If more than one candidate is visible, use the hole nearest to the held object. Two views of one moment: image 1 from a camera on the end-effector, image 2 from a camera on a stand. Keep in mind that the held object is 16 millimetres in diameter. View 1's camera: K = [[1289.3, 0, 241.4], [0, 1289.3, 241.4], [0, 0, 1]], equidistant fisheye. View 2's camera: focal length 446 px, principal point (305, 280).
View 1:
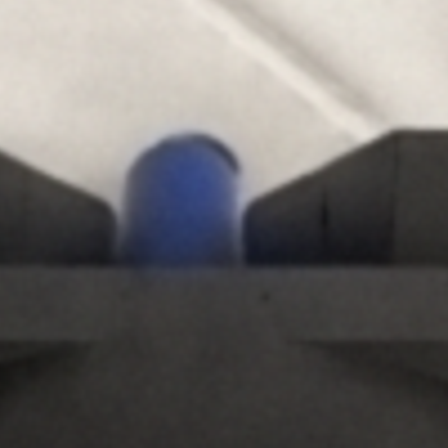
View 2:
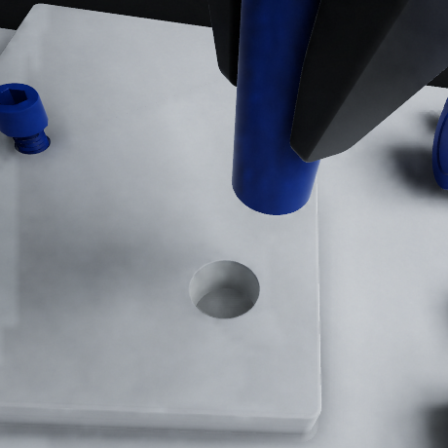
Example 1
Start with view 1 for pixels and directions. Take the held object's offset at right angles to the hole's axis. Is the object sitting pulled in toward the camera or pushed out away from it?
Pulled in toward the camera, 11.0 mm.
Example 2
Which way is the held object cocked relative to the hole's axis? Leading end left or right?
left
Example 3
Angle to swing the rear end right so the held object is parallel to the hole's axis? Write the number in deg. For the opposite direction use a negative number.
-3
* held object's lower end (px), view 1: (180, 193)
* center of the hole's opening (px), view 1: (189, 181)
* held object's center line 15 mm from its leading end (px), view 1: (179, 240)
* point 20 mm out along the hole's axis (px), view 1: (181, 234)
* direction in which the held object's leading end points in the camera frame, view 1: [-0.04, -0.43, 0.90]
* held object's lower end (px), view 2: (271, 185)
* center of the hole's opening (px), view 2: (225, 288)
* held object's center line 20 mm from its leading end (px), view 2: (286, 101)
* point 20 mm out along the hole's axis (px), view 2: (224, 237)
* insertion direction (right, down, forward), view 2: [-0.14, 0.55, 0.83]
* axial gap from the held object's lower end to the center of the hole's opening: 29.9 mm
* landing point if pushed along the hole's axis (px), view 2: (262, 269)
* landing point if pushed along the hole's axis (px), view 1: (193, 118)
